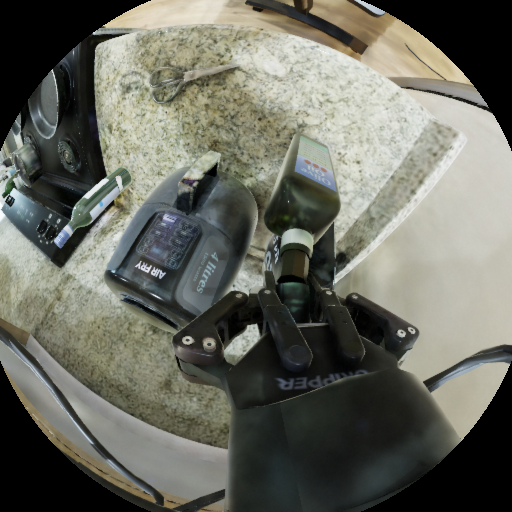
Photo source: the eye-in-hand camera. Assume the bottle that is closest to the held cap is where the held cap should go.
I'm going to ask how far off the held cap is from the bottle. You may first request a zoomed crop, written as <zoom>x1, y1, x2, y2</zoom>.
<zoom>250, 230, 350, 330</zoom>
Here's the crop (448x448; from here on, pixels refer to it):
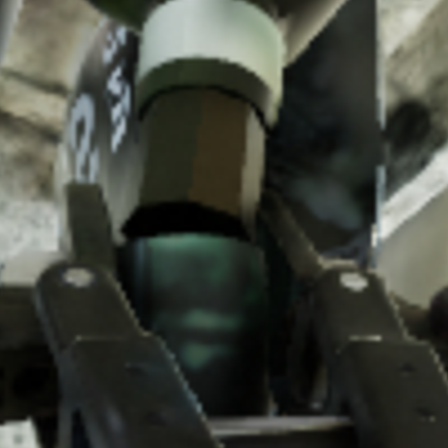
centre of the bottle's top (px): (186, 238)
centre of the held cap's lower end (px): (180, 260)
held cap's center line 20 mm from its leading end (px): (182, 369)
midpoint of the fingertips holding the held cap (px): (165, 230)
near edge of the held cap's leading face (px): (189, 234)
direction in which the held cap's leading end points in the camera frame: [0.04, -0.90, 0.44]
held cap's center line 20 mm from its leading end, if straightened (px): (163, 359)
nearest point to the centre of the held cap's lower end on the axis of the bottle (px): (182, 260)
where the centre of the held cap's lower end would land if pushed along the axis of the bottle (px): (184, 238)
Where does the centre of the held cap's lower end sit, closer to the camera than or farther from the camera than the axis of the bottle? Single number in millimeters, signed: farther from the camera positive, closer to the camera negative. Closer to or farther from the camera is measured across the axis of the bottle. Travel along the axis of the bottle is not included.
0.2
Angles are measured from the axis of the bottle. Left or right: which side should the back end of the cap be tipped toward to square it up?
Left
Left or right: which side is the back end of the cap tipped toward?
Right
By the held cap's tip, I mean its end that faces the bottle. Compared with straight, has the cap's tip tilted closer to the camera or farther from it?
Closer to the camera.
